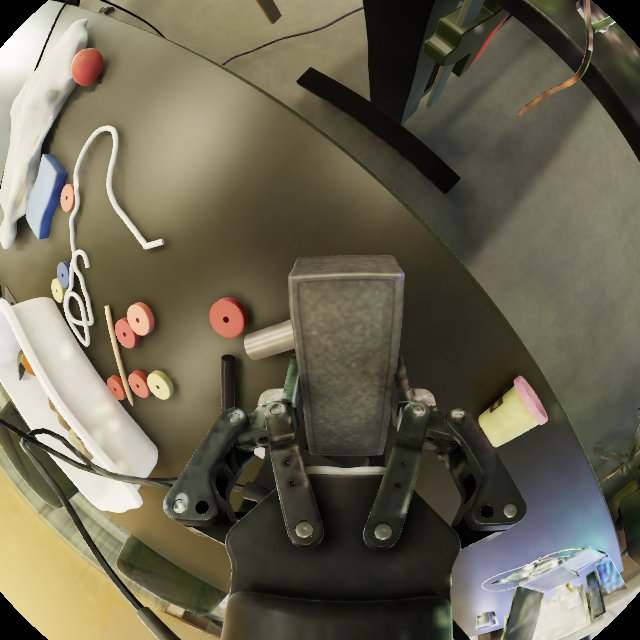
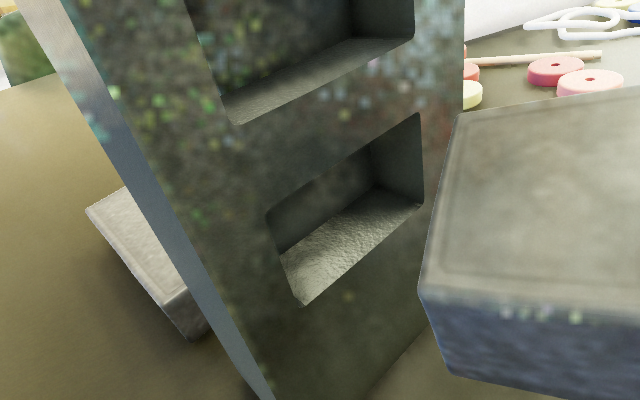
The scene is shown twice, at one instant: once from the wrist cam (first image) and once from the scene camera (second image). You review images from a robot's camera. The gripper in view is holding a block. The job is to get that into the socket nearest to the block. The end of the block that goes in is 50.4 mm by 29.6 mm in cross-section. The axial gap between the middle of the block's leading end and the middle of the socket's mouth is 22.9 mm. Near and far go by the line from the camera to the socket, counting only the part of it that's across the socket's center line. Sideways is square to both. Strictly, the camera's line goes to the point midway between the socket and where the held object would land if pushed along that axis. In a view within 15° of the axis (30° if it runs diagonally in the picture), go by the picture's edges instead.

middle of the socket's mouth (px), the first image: (337, 459)
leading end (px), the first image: (346, 440)
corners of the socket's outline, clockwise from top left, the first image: (310, 432), (369, 457), (365, 487), (299, 460)
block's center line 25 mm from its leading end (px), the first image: (346, 417)
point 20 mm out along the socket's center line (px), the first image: (348, 444)
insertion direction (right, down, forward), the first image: [-0.37, 0.84, 0.39]
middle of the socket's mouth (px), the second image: (361, 207)
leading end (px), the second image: (448, 232)
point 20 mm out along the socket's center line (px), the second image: (428, 237)
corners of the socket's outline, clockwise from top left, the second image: (261, 212), (419, 108), (425, 203), (299, 312)
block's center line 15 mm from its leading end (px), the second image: (528, 233)
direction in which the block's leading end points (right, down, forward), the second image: [-0.85, 0.04, 0.53]
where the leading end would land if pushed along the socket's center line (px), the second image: (369, 199)
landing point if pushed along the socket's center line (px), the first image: (333, 458)
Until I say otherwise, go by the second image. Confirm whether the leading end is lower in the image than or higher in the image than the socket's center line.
higher
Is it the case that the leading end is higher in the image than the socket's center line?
yes
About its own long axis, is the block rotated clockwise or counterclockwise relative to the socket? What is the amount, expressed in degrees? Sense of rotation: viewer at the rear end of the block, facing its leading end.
10.3 degrees counterclockwise
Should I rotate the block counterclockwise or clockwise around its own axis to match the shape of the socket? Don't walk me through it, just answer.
clockwise
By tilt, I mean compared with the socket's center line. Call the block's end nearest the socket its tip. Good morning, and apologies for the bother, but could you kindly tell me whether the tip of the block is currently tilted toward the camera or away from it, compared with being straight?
Toward
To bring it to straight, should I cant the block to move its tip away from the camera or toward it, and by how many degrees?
Tip away from the camera, 9.3°
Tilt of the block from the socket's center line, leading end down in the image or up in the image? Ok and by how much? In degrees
23.0 degrees down
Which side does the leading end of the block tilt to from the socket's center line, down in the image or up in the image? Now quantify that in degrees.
23.0 degrees down
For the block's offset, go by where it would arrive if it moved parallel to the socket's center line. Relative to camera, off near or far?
Far
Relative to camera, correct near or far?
Near
